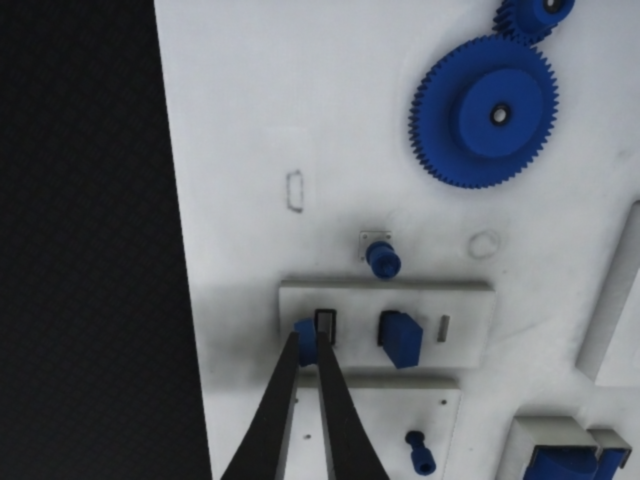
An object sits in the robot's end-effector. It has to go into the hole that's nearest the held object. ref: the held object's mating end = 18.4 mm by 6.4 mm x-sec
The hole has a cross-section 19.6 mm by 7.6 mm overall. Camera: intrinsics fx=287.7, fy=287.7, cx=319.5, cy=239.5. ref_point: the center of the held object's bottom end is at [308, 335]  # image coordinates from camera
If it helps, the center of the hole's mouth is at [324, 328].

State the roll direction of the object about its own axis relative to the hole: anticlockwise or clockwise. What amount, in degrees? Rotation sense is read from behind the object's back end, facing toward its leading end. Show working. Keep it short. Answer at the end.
Across its leading end, its midline runs from [302, 337] to [314, 334]
Matched to the hole, that would run from [302, 335] to [314, 335]
So it's rolled about 15° anticlockwise
Answer: anticlockwise, 15 deg
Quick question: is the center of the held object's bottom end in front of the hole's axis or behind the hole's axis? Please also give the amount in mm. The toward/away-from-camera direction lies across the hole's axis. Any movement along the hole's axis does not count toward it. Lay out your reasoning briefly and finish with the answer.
Leading end at [308, 335], hole at [324, 328]
Gap along the axis ≈ 7.0 mm
Pushed straight in, it lands at [308, 327]
Its miss has a component of 0.6 px toward the viewer
Scale that way ≈ 1.57 px/mm
Offset = 0.6 / 1.57 = 0.4 mm
Answer: in front, 0.4 mm
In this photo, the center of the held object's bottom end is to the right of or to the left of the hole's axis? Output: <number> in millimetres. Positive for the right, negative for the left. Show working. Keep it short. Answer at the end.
Leading end at [308, 335], hole at [324, 328]
Gap along the axis ≈ 7.0 mm
Pushed straight in, it lands at [308, 327]
Its miss has a component of 15.7 px to the left
Scale that way ≈ 1.82 px/mm
Offset = 15.7 / 1.82 = 8.6 mm
Answer: -8.6
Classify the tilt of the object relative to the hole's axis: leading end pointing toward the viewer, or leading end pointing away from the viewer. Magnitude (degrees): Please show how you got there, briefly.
If it were straight, the object would be seen about 36° from end-on
It's seen about 16° from end-on
Its back end leans 36 - 16 = 20° toward the viewer, so its leading end points away from the viewer
Answer: away, 20 deg
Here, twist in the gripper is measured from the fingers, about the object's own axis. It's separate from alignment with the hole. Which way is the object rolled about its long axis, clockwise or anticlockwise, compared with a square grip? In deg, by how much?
anticlockwise, 15 deg
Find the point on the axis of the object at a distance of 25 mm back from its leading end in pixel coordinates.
[307, 352]
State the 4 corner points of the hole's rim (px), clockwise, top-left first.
[318, 312], [332, 312], [330, 343], [317, 343]
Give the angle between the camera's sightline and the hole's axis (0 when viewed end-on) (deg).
35 deg
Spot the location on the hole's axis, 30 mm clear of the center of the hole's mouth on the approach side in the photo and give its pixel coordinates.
[326, 367]
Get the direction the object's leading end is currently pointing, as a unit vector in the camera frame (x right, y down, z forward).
[-0.03, 0.04, 1.00]
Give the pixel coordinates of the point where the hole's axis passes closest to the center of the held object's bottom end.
[325, 336]
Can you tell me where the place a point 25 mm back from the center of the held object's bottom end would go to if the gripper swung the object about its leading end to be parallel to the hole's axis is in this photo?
[307, 370]
